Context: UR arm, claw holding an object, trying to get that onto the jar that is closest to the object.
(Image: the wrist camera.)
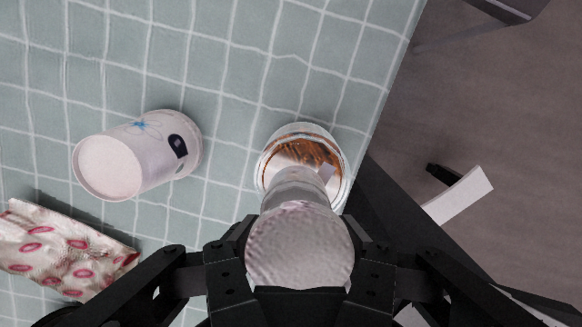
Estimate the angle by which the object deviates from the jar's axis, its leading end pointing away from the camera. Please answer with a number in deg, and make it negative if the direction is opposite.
+1
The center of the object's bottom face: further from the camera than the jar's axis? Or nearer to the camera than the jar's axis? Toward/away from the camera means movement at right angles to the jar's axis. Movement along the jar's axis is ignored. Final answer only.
nearer
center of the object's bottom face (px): (299, 246)
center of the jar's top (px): (295, 220)
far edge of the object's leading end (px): (298, 288)
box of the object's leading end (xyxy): [248, 200, 350, 287]
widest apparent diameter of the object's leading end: 102 px
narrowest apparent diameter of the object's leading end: 88 px
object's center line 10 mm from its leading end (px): (299, 258)
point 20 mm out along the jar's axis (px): (295, 237)
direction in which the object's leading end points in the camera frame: [0.03, -0.29, 0.96]
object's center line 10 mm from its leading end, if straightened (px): (298, 259)
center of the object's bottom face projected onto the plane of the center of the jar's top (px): (299, 216)
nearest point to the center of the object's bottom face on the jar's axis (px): (294, 250)
